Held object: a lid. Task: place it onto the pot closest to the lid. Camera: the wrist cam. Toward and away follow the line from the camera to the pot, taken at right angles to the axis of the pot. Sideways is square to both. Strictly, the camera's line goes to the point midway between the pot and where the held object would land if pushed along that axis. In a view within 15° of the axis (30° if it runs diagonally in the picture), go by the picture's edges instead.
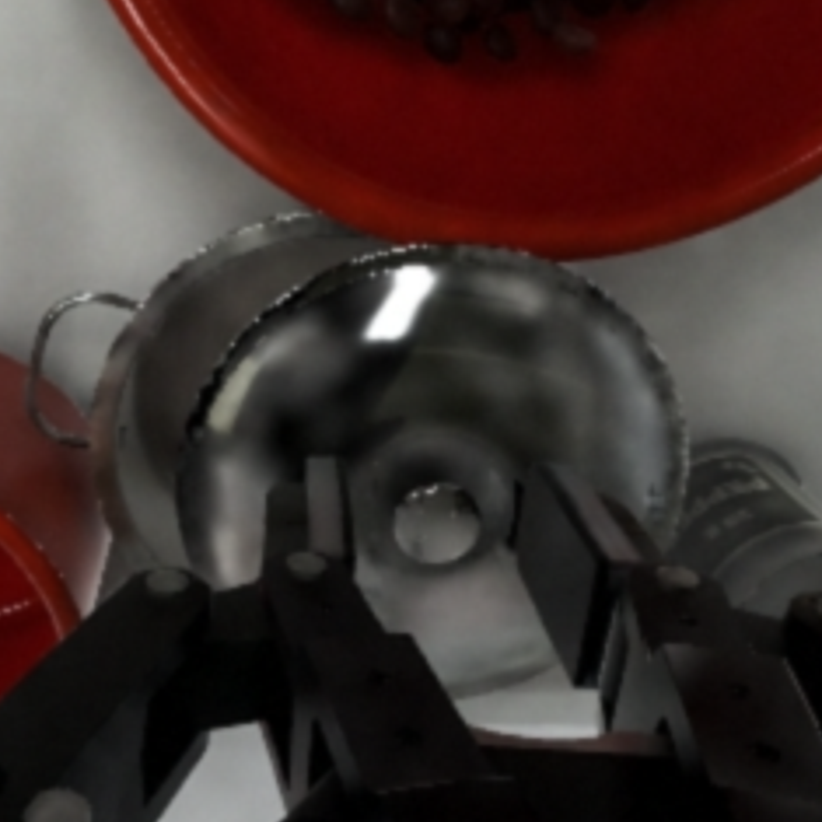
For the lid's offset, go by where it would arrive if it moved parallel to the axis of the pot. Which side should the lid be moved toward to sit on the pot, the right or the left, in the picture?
left
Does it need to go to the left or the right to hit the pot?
left
